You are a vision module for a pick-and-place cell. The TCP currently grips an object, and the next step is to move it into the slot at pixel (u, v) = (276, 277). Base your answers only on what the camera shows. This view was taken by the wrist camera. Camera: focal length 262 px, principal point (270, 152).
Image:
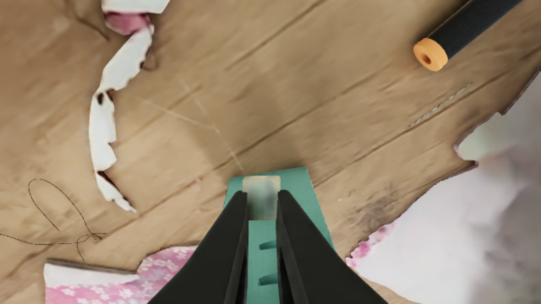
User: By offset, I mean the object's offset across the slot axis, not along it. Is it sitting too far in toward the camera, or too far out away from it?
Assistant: Too far in toward the camera

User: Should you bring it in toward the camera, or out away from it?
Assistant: Out away from it

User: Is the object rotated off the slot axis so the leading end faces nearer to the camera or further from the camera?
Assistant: Further
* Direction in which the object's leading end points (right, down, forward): [-0.02, 0.84, 0.55]
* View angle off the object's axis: 42.3°

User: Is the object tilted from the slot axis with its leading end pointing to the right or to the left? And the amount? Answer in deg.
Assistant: Left, 8.2°

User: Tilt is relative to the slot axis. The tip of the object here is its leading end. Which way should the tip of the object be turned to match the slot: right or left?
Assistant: Right
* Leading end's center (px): (261, 218)
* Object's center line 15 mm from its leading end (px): (261, 179)
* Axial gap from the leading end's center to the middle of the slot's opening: 35.4 mm
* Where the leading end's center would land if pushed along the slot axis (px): (278, 301)
